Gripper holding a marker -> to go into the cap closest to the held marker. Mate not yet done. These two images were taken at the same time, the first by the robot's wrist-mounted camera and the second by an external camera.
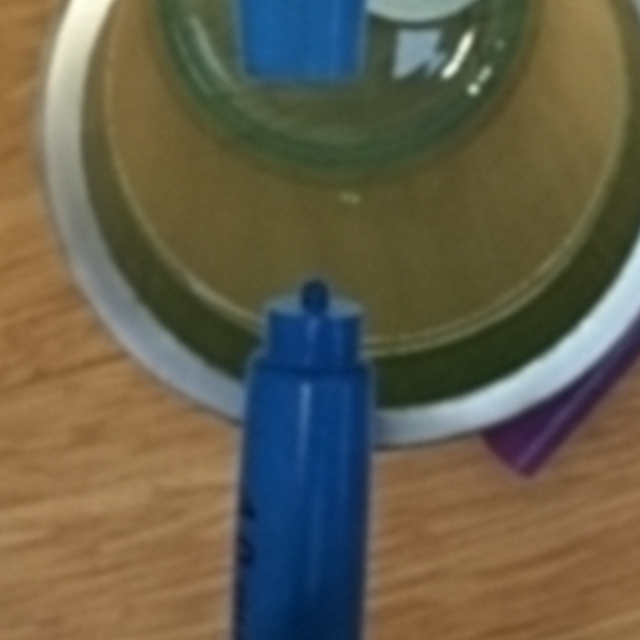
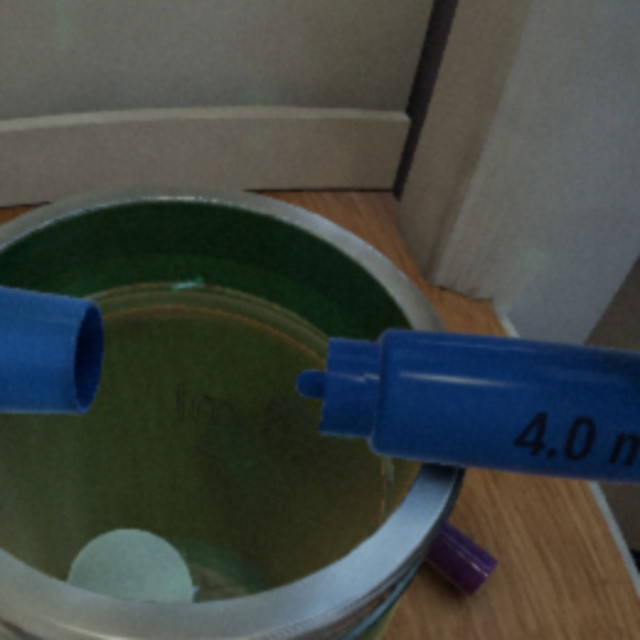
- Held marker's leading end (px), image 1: (316, 277)
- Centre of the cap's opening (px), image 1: (301, 73)
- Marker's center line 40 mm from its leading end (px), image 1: (300, 573)
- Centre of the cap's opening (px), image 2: (89, 357)
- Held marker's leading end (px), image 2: (295, 382)
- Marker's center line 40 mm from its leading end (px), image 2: (591, 413)
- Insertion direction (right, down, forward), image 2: [-0.99, -0.10, 0.06]
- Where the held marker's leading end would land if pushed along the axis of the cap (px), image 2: (95, 363)
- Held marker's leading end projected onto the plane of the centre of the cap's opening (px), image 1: (315, 70)

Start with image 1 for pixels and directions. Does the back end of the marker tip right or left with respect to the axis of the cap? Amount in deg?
Left, 4°

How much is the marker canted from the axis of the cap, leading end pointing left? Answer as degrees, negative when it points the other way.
-4

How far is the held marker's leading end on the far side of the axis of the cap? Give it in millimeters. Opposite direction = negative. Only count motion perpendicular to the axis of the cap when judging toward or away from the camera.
3

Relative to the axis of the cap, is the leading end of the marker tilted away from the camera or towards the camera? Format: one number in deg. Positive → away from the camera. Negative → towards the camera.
4

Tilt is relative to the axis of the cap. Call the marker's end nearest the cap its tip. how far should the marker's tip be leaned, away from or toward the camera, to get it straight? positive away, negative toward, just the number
-4°
